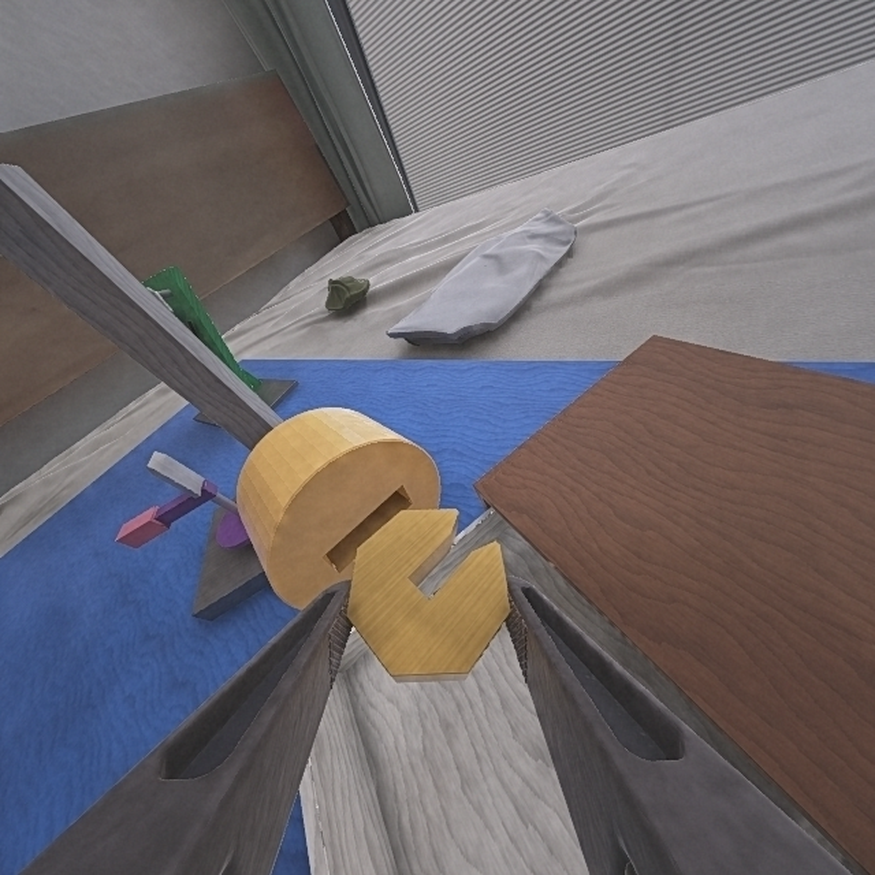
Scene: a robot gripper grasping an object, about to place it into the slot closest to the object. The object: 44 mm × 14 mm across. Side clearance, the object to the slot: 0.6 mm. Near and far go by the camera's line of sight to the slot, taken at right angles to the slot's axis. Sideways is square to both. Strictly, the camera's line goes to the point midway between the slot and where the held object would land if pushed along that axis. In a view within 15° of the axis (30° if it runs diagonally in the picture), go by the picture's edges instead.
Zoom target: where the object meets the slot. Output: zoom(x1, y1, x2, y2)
zoom(150, 380, 600, 830)
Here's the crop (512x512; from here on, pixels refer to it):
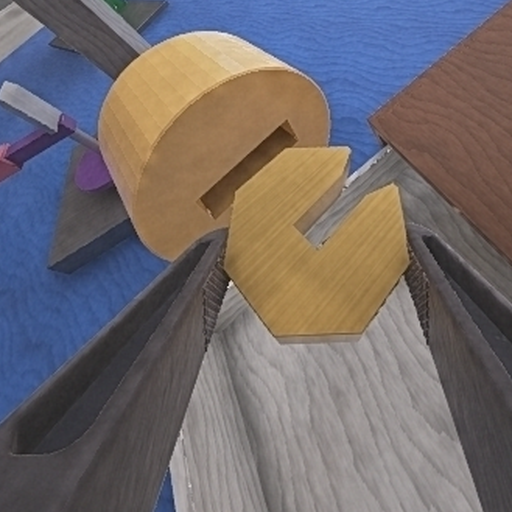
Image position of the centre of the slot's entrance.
(252, 168)
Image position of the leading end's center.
(264, 179)
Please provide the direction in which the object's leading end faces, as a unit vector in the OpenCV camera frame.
[-0.73, -0.49, 0.48]
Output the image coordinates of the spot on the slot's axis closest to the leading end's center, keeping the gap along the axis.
(296, 214)
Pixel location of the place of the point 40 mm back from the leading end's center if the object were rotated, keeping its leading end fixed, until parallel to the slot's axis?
(364, 282)
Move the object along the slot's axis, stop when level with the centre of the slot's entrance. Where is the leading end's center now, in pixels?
(218, 133)
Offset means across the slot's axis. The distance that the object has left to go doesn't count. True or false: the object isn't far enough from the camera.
True
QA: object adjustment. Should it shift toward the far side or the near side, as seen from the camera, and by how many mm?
Far side, 25.5 mm
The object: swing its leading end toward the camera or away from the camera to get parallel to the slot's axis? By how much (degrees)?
away, 14°
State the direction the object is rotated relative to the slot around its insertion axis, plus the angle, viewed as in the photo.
clockwise, 8°
